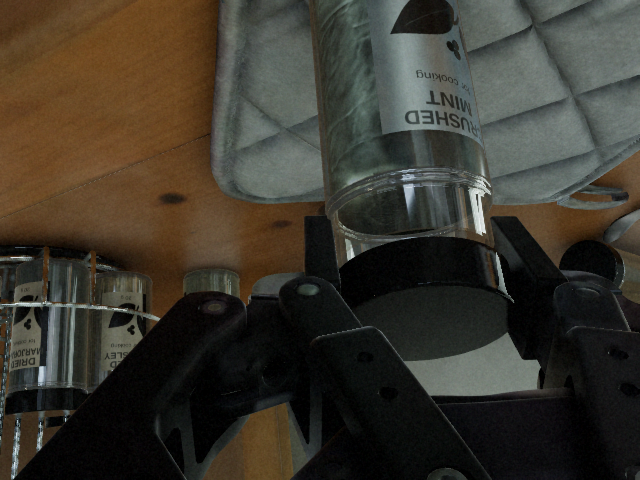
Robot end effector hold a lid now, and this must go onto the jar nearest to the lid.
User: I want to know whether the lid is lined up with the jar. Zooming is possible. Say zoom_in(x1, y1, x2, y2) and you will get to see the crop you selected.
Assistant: zoom_in(310, 120, 560, 370)
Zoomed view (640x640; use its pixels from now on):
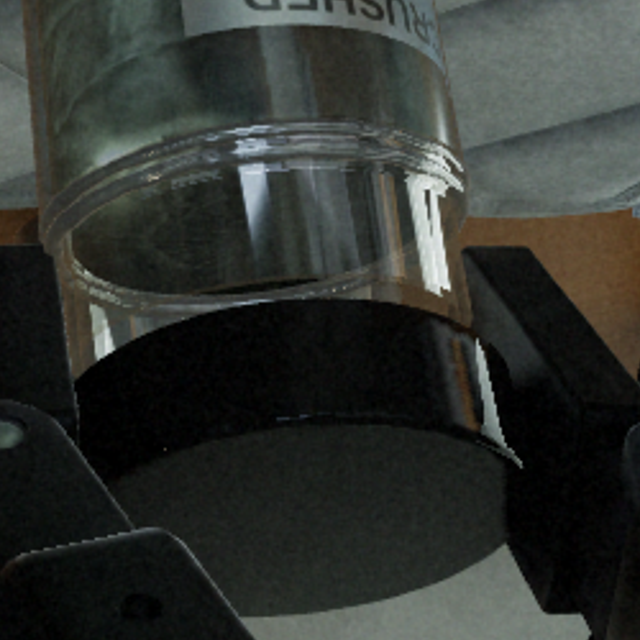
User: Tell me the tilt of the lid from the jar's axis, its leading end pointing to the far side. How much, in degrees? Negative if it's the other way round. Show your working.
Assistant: If it were straight, the lid would be seen about 75° from end-on
It's seen about 62° from end-on
Its back end leans 75 - 62 = 13° to the near side, so its leading end points to the far side
Answer: 13
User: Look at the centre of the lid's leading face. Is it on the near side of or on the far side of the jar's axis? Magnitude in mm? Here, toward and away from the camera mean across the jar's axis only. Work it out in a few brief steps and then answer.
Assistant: Leading end at (278, 418), jar at (267, 347)
Gap along the axis ≈ 7.2 mm
Pushed straight on, it lands at (269, 350)
Its miss has a component of 2.3 px to the far side
Scale that way ≈ 3.0 px/mm
Offset = 2.3 / 3.0 = 0.8 mm
Answer: Far side, 0.8 mm
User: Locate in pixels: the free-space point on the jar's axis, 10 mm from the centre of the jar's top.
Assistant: (280, 444)
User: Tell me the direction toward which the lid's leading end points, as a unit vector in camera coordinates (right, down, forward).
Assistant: [-0.04, -0.84, 0.54]
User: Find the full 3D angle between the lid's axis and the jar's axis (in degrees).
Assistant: 13°
